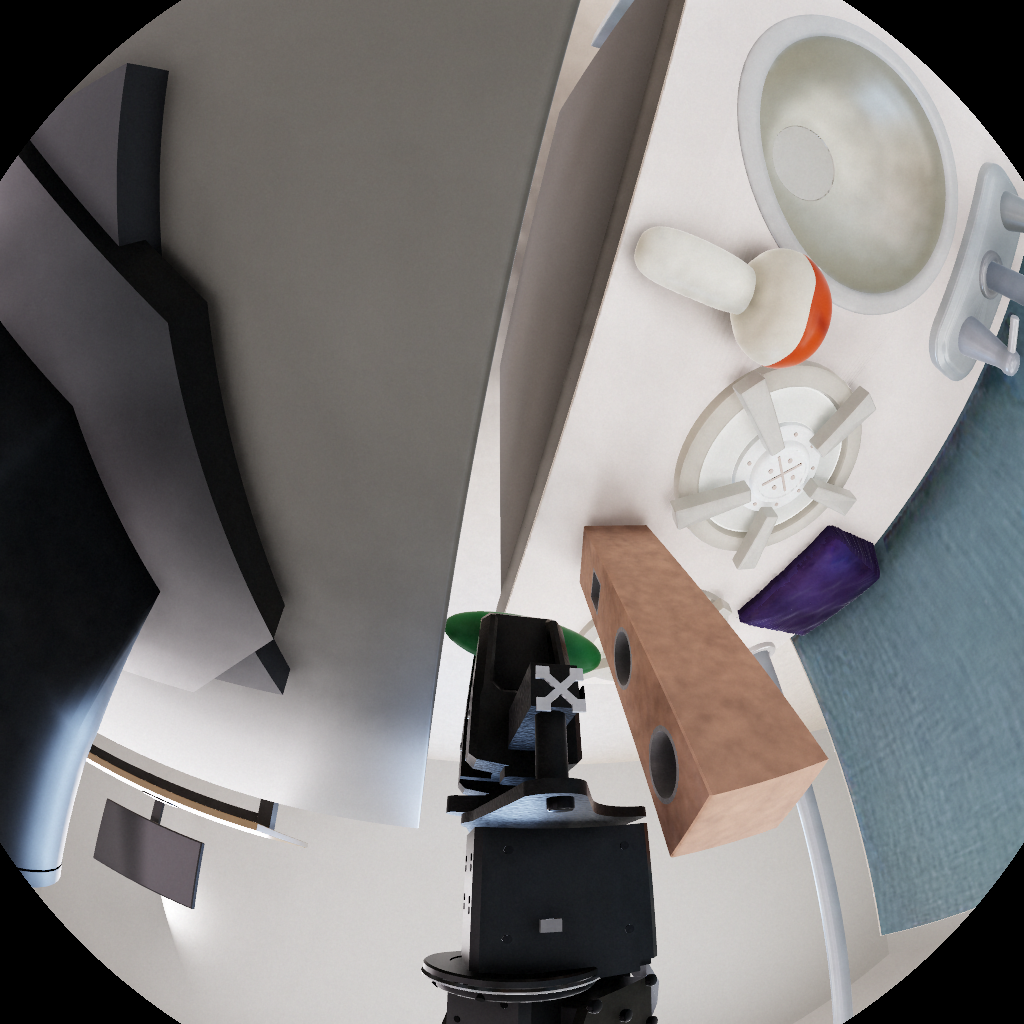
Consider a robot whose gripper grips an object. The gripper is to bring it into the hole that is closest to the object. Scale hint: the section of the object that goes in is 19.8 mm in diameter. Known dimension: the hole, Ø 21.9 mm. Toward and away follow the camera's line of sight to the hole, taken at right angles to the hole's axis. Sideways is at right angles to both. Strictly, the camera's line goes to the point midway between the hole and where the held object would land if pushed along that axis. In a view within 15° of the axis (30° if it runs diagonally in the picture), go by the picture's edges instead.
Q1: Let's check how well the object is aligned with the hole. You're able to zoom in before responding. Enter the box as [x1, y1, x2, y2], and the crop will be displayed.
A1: [440, 530, 760, 850]
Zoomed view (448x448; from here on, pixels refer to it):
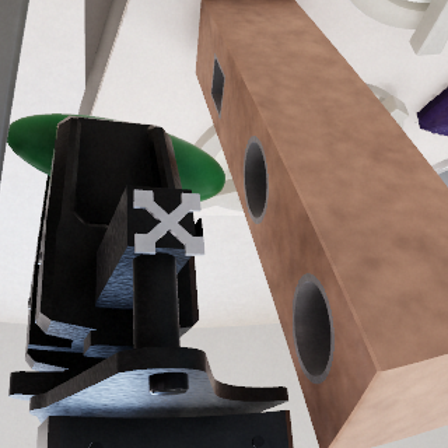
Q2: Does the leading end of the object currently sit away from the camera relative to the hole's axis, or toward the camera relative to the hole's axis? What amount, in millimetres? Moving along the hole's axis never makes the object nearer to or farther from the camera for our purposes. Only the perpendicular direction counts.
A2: 11.6 mm toward
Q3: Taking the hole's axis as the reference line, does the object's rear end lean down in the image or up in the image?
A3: up
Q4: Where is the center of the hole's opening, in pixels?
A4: (255,180)
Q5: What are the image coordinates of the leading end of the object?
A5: (225,182)
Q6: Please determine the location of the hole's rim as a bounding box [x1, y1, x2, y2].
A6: [244, 141, 266, 218]
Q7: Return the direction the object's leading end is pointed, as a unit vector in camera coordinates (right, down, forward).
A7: [0.97, 0.25, 0.00]
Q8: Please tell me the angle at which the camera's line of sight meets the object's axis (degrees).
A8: 73.6
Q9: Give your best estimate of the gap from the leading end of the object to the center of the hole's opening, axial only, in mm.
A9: 11.5
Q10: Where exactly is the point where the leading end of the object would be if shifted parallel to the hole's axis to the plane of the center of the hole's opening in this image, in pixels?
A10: (267,179)
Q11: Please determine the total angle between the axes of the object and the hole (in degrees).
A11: 14.8
